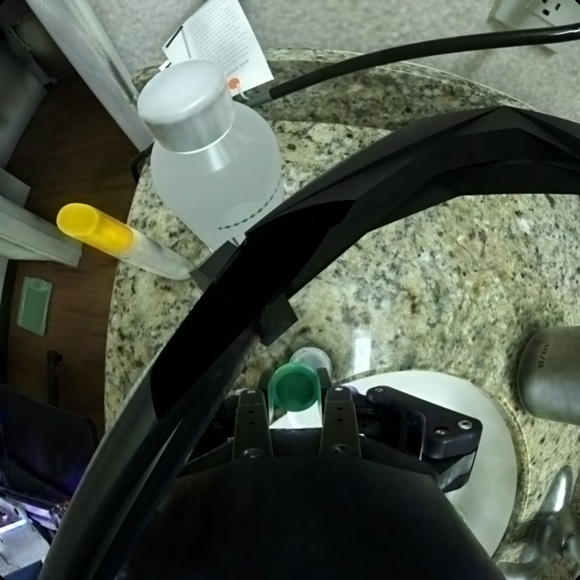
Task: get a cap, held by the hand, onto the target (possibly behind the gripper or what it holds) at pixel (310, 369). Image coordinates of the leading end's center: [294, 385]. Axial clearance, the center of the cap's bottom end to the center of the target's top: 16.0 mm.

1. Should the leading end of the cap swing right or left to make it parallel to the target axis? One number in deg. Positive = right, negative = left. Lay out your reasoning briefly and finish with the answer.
Leading end at [294, 385]
10 mm back along its center line: [295, 390]
If it were straight, that would be at [294, 387]
The difference has a component of 0.4 px right
At about 1.66 px/mm, that's 0.4 / 1.66 = 0.2 mm
Its rear end leans asin(0.2 / 10) = 1° that way, so its leading end points left
Answer: 1

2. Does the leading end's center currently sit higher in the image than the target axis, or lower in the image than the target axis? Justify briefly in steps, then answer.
Leading end at [294, 385], target at [310, 369]
Gap along the axis ≈ 16.0 mm
Pushed straight on, it lands at [295, 381]
Its miss has a component of 11.7 px down in the image
Scale that way ≈ 1.41 px/mm
Offset = 11.7 / 1.41 = 8.3 mm
Answer: Lower

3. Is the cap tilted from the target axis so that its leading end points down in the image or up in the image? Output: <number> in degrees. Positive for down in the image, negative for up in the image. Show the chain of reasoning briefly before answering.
Leading end at [294, 385]
10 mm back along its center line: [295, 390]
If it were straight, that would be at [294, 387]
The difference has a component of 3.1 px down in the image
At about 1.6 px/mm, that's 3.1 / 1.6 = 1.9 mm
Its rear end leans asin(1.9 / 10) = 11° that way, so its leading end points up in the image
Answer: -11

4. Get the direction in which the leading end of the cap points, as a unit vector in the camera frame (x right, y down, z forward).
[0.01, -0.02, 1.00]

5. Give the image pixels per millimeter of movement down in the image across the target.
1.4

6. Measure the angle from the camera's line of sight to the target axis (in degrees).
7
